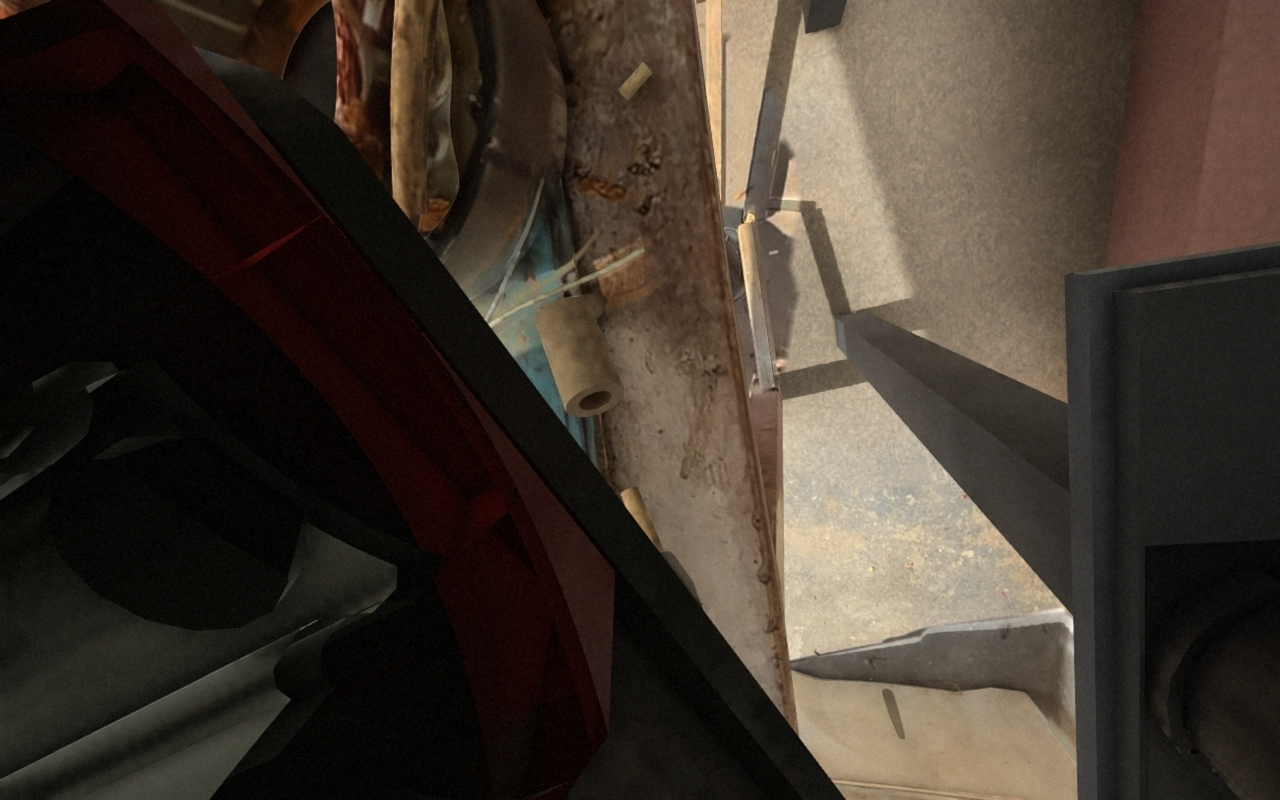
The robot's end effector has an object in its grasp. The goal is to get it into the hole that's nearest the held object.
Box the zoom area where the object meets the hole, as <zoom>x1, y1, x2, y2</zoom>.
<zoom>510, 370, 710, 570</zoom>
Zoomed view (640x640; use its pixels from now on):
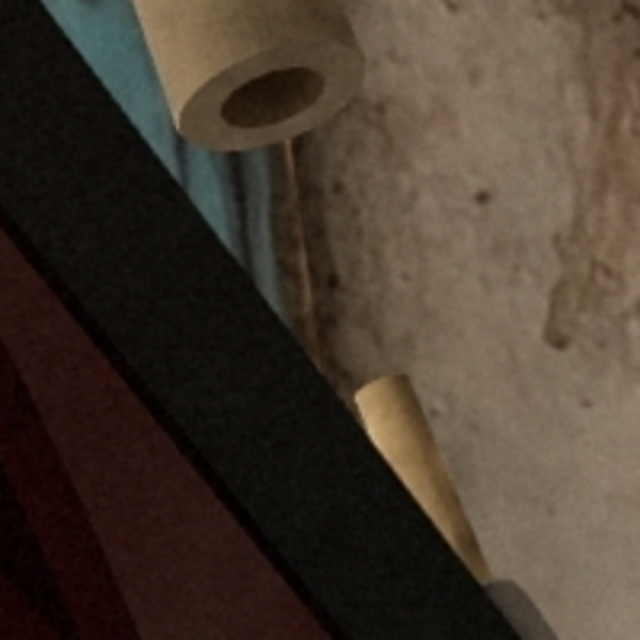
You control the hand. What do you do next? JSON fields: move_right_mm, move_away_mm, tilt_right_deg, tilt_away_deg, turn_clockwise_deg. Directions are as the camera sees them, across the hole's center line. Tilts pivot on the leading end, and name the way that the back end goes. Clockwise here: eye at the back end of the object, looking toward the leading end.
{"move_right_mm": 0.0, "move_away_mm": 0.0, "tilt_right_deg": -2, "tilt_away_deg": 0, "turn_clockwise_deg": 0}
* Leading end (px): (382, 387)
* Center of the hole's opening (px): (273, 98)
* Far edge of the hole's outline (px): (282, 121)
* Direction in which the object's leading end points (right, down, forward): [-0.37, -0.82, 0.43]
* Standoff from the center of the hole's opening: 27.5 mm
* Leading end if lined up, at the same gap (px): (381, 387)
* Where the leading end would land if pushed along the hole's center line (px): (273, 98)
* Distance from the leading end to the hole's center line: 0.0 mm
